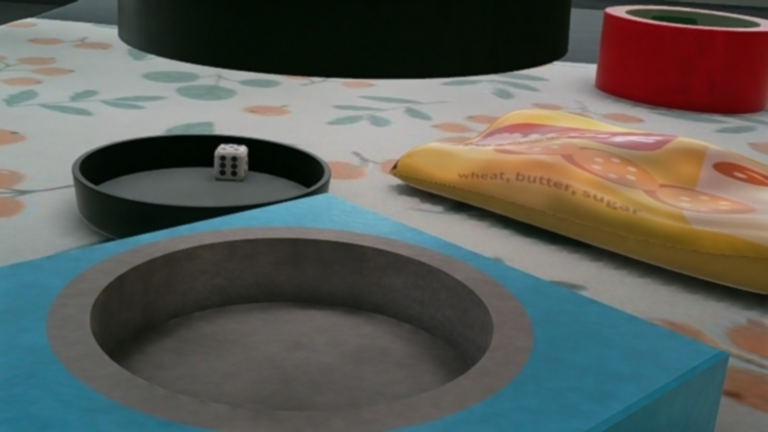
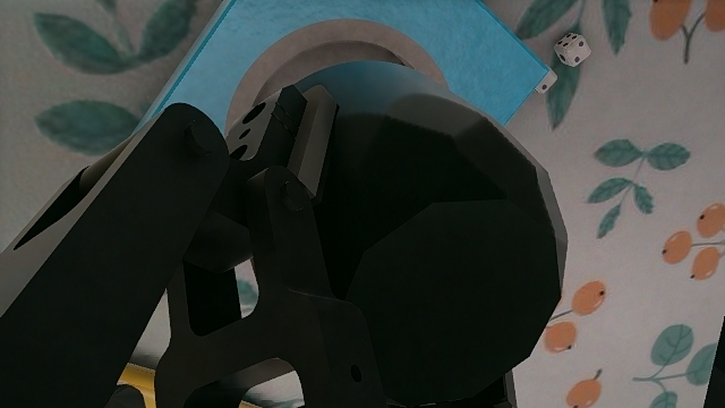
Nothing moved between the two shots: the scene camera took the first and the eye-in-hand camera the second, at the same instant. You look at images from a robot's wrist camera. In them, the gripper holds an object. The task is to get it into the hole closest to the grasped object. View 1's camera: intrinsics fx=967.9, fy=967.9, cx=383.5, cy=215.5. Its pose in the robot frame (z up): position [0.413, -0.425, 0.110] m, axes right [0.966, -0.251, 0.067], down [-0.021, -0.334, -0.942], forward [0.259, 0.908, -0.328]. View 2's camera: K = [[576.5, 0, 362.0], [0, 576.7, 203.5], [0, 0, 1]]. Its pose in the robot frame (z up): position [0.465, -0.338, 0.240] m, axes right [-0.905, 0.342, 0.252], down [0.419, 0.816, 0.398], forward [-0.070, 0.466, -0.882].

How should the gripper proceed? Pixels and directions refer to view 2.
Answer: Shift the object 7 mm right and 3 mm down in the image. Then push it straight in.
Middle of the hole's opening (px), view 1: (296, 308)
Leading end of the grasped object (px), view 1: (345, 34)
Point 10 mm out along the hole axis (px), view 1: (297, 260)
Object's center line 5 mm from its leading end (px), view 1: (346, 4)
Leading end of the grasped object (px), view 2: (362, 188)
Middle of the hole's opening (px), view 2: (345, 141)
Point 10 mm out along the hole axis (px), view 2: (351, 149)
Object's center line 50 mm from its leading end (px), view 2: (423, 268)
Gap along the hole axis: 54 mm
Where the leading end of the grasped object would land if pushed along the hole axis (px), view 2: (327, 135)
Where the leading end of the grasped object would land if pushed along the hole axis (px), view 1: (330, 318)
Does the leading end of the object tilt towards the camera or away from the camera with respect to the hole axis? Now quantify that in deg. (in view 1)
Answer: 0°
